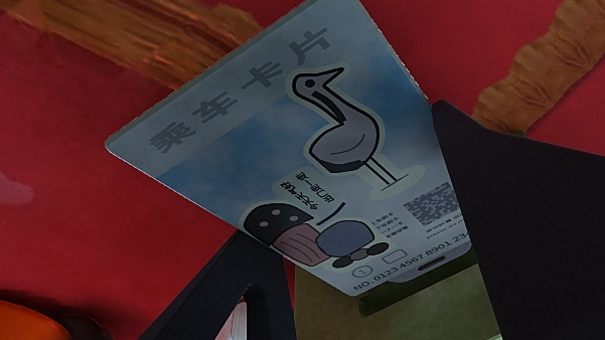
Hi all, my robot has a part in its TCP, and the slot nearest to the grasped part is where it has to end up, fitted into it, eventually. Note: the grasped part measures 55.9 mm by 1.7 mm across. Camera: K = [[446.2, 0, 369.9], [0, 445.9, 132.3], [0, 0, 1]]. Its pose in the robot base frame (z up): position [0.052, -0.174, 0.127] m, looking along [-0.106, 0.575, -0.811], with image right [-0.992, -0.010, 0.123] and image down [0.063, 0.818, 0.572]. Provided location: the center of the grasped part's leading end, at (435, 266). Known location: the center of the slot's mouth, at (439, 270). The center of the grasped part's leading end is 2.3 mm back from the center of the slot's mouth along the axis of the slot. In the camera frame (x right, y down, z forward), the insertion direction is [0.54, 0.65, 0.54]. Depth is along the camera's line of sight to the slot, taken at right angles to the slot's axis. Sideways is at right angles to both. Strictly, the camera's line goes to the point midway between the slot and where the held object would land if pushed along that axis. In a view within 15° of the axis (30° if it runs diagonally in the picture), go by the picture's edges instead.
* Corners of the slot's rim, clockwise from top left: (357, 299), (523, 217), (533, 236), (360, 320)
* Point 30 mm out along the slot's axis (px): (391, 218)
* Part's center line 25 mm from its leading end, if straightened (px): (396, 224)
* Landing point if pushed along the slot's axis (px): (439, 270)
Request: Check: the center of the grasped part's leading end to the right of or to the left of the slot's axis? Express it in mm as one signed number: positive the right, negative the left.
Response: -0.1
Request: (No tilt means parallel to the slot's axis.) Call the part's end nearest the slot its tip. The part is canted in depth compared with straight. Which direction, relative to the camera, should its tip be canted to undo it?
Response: Toward the camera
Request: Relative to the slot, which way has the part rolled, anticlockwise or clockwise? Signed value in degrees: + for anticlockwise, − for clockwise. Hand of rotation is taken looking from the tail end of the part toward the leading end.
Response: 0
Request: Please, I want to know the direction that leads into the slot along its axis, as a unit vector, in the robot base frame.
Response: [-0.55, 0.84, 0.00]
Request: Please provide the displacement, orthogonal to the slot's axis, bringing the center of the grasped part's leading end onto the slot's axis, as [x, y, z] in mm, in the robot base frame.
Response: [-0.1, 0.0, 0.0]
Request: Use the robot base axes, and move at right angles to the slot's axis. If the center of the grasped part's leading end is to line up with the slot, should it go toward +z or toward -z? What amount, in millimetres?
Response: 0.0 mm
